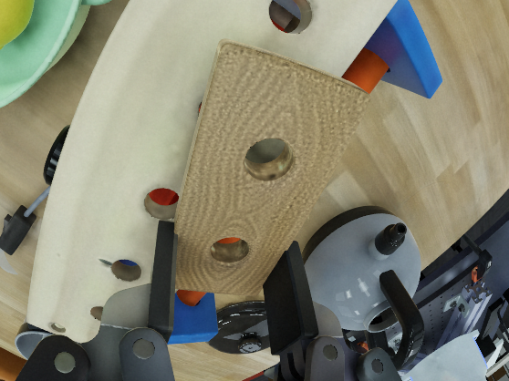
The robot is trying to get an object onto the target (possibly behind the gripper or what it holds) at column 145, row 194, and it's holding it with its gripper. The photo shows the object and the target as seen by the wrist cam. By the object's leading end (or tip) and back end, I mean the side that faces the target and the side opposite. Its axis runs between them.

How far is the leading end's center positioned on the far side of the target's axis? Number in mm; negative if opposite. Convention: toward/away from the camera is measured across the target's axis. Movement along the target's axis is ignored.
-7
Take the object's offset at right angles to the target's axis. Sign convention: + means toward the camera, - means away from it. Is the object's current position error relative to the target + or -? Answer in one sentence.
The error is +.
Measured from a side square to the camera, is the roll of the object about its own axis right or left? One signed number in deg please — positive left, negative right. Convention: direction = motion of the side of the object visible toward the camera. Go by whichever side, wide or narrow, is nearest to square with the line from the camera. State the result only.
-28
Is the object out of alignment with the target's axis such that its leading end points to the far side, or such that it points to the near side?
near side
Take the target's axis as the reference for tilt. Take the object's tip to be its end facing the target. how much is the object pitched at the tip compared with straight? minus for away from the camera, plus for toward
+7°
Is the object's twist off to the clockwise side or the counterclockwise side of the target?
counterclockwise
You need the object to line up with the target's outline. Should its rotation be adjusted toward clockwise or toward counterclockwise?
It should be adjusted toward clockwise.
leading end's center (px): [243, 191]
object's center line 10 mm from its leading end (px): [247, 211]
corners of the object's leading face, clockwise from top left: [219, 36], [356, 84], [254, 278], [163, 267]
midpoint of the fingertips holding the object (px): [223, 245]
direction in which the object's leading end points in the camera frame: [-0.06, -0.67, 0.74]
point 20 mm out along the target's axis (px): [137, 227]
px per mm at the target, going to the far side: 2.4
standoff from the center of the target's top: 11 mm
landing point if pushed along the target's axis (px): [238, 176]
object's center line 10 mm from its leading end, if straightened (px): [248, 208]
